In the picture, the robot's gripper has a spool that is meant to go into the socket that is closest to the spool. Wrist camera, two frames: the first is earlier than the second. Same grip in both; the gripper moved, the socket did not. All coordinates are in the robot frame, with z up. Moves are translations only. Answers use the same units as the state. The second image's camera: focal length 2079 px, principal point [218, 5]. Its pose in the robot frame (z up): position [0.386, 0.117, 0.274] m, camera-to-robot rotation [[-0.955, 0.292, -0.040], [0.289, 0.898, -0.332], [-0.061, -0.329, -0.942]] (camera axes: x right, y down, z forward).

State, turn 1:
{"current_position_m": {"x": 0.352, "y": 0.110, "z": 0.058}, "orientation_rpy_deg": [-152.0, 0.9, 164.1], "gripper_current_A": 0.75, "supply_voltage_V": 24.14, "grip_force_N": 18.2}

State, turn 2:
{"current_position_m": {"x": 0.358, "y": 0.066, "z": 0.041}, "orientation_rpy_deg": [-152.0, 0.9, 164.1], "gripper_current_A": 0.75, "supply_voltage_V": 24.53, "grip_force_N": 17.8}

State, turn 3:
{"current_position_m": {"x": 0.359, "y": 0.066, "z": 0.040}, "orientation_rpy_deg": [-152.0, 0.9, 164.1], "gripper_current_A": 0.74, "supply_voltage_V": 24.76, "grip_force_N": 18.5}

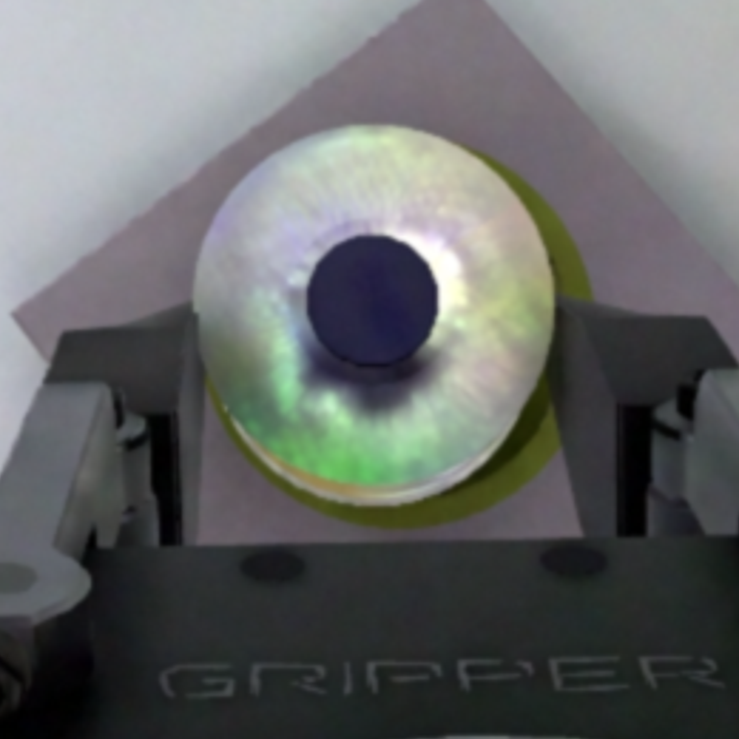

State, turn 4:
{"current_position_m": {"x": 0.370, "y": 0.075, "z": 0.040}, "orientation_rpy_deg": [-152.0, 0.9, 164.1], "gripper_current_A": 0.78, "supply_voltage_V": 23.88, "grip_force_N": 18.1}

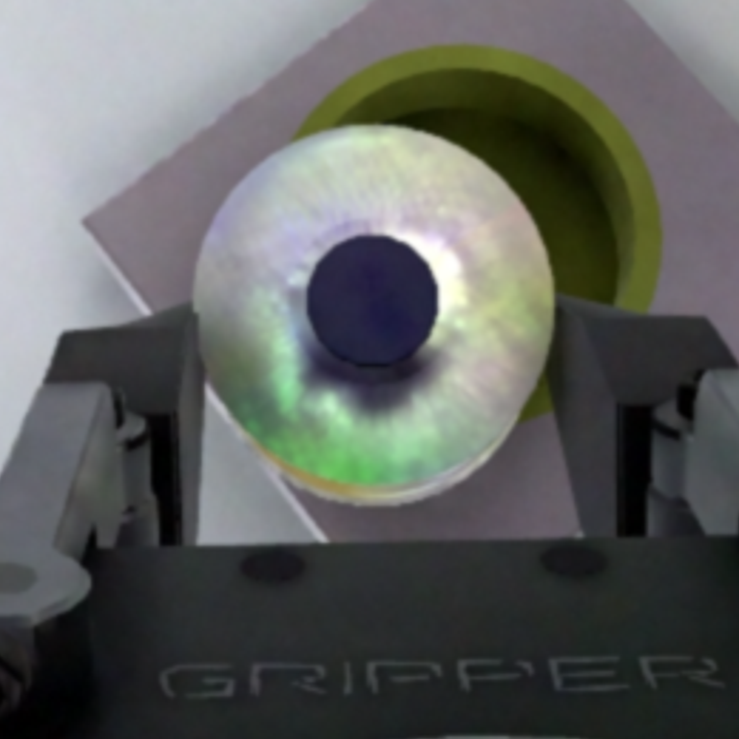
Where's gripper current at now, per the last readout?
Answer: 0.78 A

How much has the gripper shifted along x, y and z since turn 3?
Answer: {"x": 0.011, "y": 0.009, "z": 0.000}

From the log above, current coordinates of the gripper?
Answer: {"x": 0.370, "y": 0.075, "z": 0.040}
